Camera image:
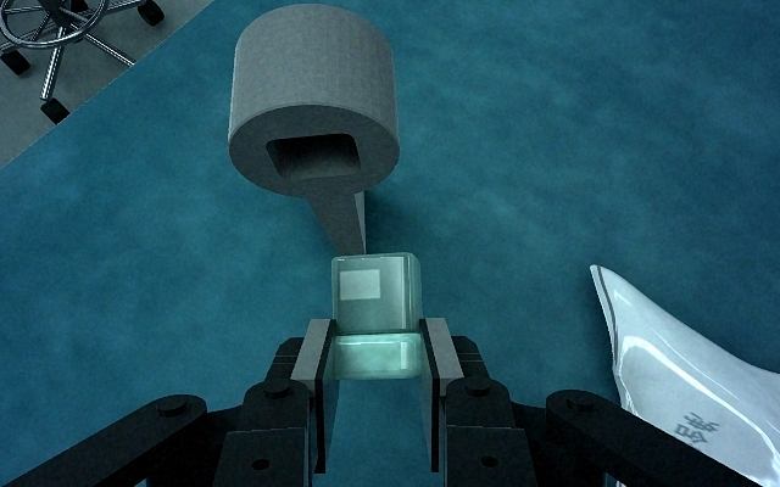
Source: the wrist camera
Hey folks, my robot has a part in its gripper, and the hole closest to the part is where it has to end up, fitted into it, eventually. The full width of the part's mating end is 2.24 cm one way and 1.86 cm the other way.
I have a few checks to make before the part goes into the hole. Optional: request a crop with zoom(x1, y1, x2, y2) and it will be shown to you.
zoom(160, 40, 550, 430)
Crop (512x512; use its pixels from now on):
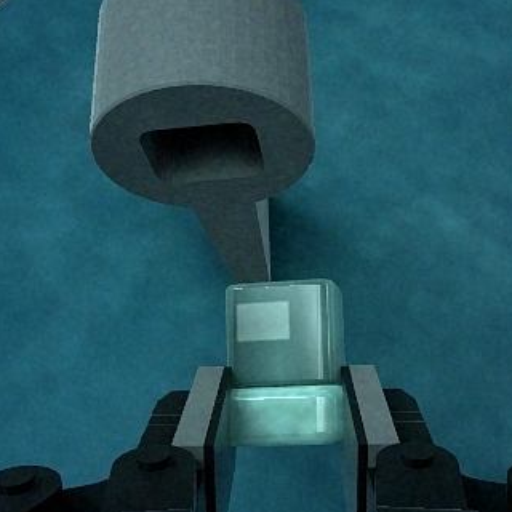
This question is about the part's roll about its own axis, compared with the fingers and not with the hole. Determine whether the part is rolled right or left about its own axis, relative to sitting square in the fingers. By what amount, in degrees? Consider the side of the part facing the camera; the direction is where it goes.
Left, 11°
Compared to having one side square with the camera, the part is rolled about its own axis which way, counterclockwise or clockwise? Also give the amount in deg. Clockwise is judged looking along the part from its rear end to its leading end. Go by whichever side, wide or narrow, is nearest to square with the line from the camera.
Counterclockwise, 11°
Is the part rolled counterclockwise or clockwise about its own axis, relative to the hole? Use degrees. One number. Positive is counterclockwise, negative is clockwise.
5
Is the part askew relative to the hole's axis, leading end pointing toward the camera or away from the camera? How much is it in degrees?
Toward, 14°
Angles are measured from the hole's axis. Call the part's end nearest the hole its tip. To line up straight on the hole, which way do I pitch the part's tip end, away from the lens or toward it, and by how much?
Away from the lens, 14°
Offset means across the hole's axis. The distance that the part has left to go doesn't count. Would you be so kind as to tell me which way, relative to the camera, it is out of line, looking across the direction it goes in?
Away from the camera
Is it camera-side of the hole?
No.
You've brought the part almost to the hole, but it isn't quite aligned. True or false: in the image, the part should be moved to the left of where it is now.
True
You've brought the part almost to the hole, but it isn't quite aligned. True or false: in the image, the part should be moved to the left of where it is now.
True
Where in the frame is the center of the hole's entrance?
(204, 154)
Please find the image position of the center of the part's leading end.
(285, 287)
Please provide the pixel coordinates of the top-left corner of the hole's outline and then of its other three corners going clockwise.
(134, 132), (253, 120), (267, 174), (160, 184)
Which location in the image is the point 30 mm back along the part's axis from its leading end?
(290, 433)
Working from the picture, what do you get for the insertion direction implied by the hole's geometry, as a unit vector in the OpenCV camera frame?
[-0.05, -0.90, 0.42]
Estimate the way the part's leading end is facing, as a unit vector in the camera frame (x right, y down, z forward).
[-0.04, -0.98, 0.19]
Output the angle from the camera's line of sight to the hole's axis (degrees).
57°
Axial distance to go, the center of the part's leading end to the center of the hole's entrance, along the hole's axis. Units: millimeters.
32 mm
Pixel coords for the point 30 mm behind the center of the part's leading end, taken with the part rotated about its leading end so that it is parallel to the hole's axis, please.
(291, 429)
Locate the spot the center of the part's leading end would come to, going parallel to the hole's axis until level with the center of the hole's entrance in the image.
(279, 158)
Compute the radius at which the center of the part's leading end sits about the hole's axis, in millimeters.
17 mm
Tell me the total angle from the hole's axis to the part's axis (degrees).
14°
